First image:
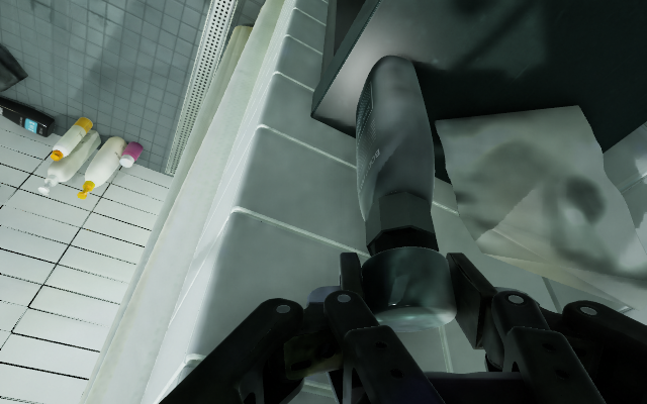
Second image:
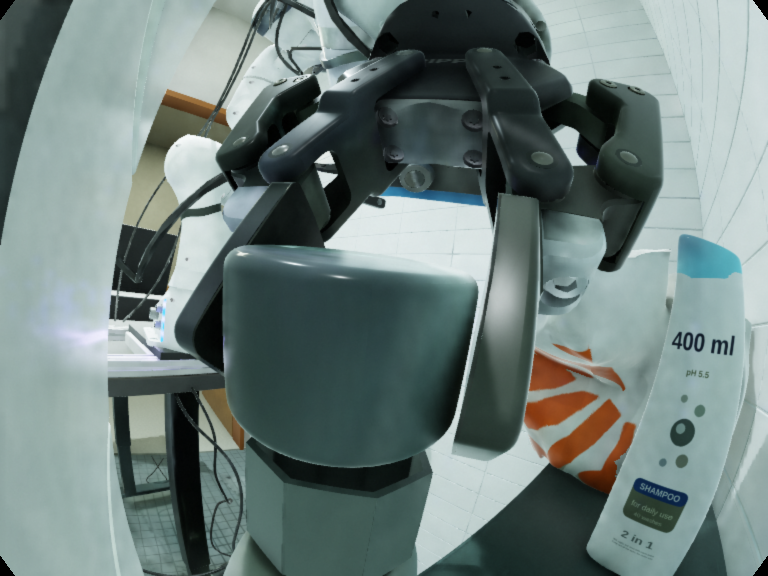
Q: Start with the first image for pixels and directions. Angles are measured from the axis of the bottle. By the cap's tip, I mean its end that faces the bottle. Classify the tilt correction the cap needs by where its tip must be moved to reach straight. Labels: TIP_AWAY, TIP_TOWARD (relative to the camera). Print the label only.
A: TIP_AWAY
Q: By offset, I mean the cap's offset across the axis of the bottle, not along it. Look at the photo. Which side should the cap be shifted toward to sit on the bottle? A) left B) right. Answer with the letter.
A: B
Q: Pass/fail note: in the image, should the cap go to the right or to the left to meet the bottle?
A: To the right
